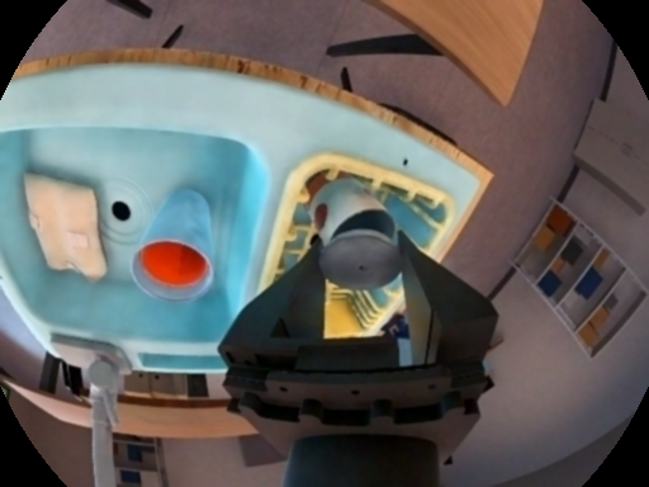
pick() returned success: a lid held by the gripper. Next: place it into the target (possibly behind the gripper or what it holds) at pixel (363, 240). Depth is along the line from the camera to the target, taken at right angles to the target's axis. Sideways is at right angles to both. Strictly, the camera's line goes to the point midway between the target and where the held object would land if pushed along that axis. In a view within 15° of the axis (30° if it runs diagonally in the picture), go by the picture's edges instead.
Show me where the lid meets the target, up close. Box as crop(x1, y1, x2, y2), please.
crop(250, 160, 430, 340)
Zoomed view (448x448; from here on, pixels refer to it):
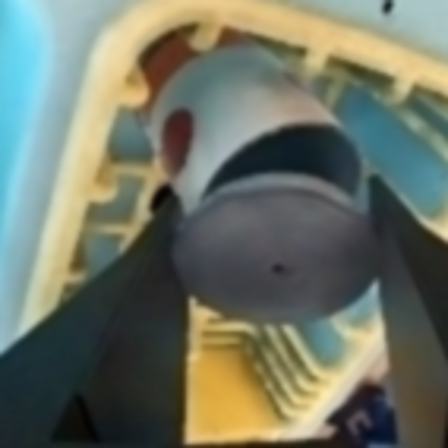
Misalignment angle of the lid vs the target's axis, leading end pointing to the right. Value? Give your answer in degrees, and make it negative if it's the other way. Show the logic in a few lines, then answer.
Leading end at (277, 241)
10 mm back along its center line: (278, 276)
If it were straight, that would be at (297, 272)
The difference has a component of 17.7 px to the left
At about 4.7 px/mm, that's 17.7 / 4.7 = 3.8 mm
Its tail end leans asin(3.8 / 10) = 22° that way, so its leading end points to the right
Answer: 22
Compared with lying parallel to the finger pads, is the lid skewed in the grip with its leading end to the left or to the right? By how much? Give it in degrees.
0°
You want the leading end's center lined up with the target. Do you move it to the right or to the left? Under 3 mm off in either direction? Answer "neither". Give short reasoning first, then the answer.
Leading end at (277, 241), target at (283, 199)
Gap along the axis ≈ 11.7 mm
Pushed straight in, it lands at (256, 209)
Its miss has a component of 27.9 px to the left
Scale that way ≈ 4.2 px/mm
Offset = 27.9 / 4.2 = 6.6 mm
Answer: Right
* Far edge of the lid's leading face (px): (308, 294)
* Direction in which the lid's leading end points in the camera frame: [0.09, -0.69, 0.72]
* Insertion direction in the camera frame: [-0.32, -0.62, 0.72]
